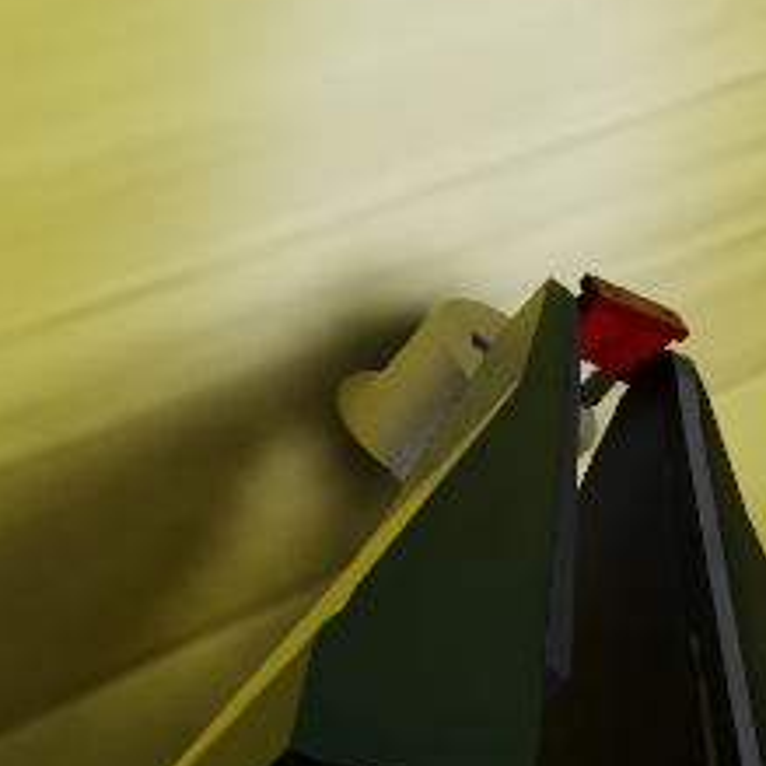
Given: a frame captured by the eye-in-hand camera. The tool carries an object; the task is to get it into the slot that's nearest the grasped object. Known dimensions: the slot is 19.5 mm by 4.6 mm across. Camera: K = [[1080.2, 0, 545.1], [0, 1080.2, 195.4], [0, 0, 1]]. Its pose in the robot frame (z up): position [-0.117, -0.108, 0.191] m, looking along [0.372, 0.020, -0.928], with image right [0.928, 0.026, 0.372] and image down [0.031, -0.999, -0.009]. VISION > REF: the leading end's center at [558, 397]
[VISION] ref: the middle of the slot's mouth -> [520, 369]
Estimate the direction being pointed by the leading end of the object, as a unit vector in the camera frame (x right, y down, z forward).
[-0.60, 0.75, 0.29]
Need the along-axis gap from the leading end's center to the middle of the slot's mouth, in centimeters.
0.62 cm
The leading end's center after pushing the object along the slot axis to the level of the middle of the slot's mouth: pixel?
[531, 426]
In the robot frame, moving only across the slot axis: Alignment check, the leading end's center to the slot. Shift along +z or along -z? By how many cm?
-z, 1.29 cm
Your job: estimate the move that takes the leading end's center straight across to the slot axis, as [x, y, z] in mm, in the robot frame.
[2.8, 6.5, -12.9]
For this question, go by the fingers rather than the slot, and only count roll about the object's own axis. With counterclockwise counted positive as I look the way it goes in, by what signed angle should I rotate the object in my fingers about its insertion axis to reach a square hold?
-20.6°
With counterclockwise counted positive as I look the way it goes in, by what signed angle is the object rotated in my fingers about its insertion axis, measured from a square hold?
20.6°
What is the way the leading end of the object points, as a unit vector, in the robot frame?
[-0.42, -0.76, -0.50]
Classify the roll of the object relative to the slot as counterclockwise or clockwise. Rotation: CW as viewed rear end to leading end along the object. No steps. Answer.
Counterclockwise
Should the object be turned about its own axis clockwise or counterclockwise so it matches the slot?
Clockwise
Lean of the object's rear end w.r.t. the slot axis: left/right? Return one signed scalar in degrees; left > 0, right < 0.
+1.5
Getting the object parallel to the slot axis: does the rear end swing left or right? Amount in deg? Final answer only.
Right, 1.5°
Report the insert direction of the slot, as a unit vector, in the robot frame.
[-0.47, -0.75, -0.47]
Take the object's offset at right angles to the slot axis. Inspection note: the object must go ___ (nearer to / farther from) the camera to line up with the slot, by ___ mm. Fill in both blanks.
Farther from, 12.8 mm
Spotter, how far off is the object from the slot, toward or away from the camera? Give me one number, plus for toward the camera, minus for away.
+12.8 mm
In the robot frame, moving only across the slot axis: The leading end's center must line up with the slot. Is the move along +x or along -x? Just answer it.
+x
